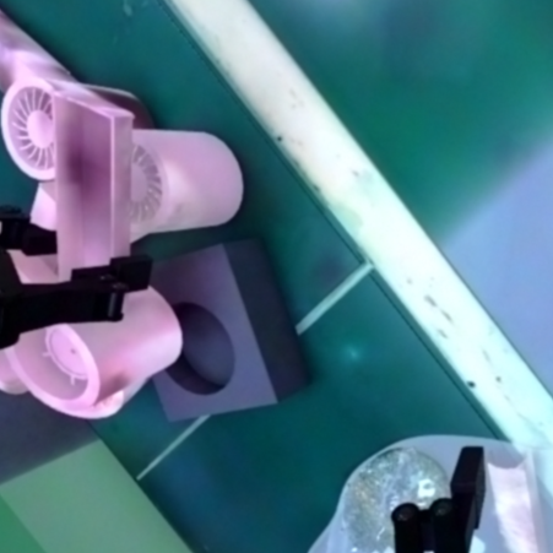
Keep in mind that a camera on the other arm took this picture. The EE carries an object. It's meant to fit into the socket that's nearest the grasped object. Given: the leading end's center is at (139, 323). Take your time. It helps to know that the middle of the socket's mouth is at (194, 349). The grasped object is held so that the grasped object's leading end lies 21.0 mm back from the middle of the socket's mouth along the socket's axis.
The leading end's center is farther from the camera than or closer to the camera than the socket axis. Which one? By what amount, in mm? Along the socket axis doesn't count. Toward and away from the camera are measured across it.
farther, 6 mm

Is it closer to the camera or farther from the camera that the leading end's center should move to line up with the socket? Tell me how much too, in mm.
closer, 6 mm

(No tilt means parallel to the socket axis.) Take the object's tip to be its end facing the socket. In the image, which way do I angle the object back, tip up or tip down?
Tip down

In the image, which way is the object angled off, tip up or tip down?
Tip up

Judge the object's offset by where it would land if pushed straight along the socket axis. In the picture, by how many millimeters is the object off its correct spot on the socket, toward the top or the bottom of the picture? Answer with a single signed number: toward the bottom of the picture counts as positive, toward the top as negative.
-25 mm

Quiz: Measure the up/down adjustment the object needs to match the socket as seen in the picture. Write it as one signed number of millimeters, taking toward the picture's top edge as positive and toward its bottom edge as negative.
-25 mm

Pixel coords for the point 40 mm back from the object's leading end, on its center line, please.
(67, 353)

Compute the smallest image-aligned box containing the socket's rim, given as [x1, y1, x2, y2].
[154, 301, 235, 395]

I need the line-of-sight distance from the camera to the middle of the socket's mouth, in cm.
41.8 cm

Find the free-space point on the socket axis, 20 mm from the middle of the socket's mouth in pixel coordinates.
(164, 360)

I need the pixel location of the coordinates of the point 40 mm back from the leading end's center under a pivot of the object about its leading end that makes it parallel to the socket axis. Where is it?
(63, 345)

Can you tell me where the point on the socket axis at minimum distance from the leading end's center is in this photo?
(162, 360)

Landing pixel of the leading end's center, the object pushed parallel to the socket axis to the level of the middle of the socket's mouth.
(172, 314)

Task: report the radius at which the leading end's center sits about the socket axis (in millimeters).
26 mm
